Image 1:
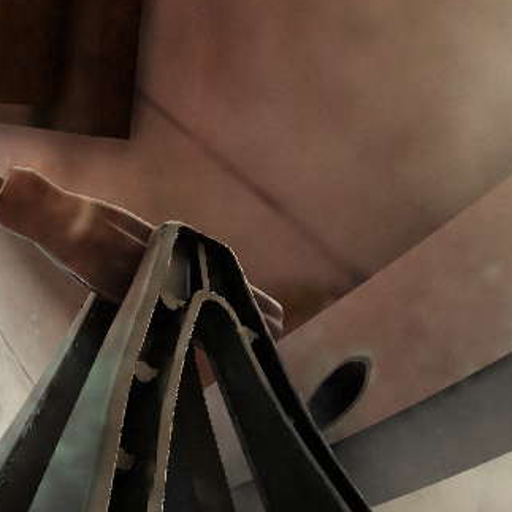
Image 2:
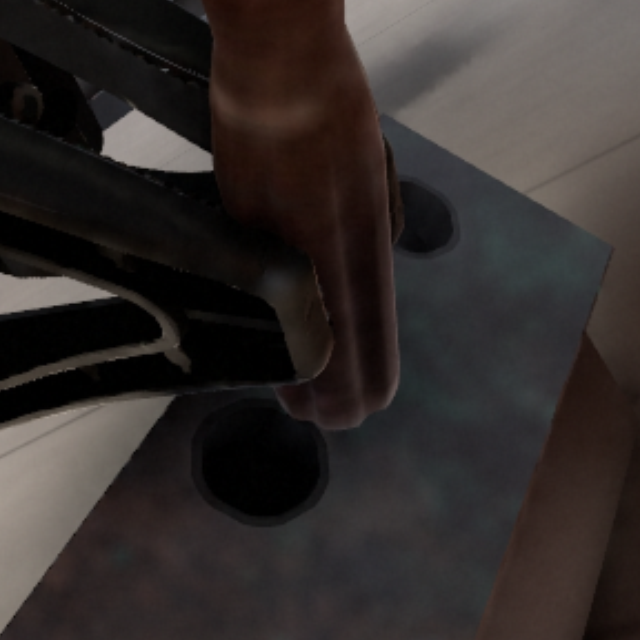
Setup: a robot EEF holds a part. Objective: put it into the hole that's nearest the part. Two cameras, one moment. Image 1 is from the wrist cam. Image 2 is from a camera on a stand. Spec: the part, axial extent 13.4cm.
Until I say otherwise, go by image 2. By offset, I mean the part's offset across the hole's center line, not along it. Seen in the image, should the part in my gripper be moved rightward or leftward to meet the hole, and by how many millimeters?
Leftward, 4.2 mm
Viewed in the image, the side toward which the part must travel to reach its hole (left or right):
Left
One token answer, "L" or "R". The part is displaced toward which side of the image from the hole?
R
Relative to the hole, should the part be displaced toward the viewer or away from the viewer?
Toward the viewer
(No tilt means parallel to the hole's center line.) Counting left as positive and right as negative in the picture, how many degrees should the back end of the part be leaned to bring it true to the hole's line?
-20°
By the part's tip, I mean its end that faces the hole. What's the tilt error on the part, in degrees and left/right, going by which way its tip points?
20° right
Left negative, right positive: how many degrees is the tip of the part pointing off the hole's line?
20°
